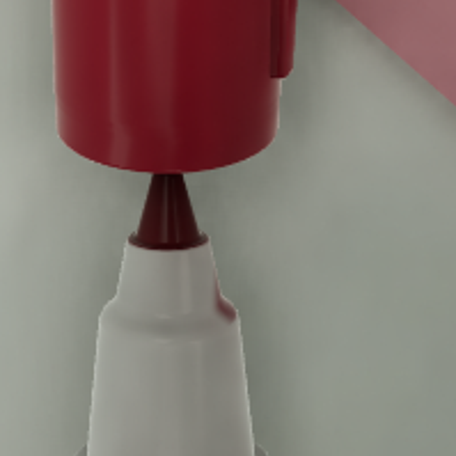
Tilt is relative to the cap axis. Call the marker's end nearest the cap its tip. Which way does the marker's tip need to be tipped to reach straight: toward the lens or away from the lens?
Toward the lens, by 11°.

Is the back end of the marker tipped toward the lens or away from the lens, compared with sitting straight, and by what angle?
Toward the lens, 11°
